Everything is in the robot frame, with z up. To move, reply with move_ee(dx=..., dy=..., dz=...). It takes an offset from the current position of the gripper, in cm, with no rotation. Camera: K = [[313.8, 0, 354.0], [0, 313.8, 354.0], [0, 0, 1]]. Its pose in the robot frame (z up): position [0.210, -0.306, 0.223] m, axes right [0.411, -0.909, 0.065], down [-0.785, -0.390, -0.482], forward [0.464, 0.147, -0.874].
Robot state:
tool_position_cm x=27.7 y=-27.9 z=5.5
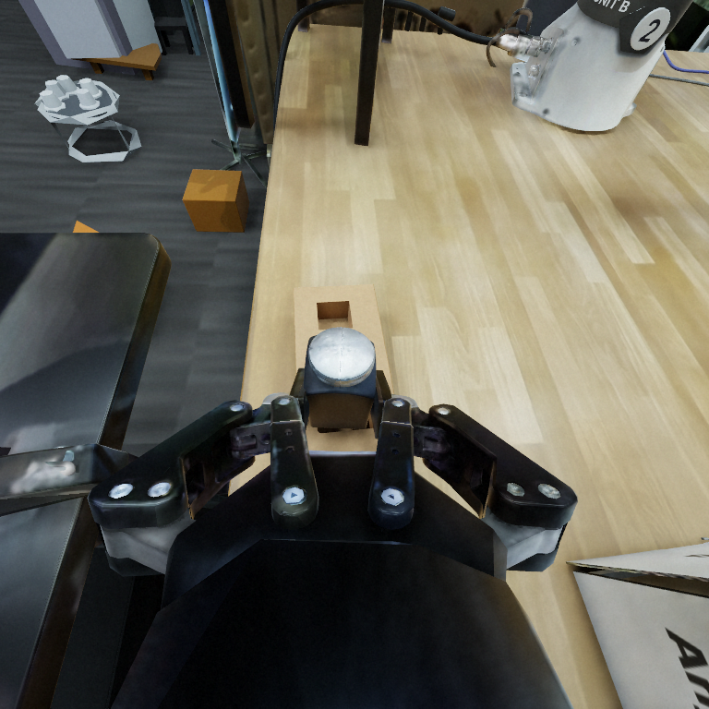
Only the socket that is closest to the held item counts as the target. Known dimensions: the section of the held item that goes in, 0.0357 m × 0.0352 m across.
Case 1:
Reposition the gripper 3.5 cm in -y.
move_ee(dx=0.0, dy=-3.5, dz=0.0)
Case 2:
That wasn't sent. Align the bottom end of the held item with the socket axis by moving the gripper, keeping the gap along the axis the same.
move_ee(dx=0.1, dy=-0.3, dz=0.0)
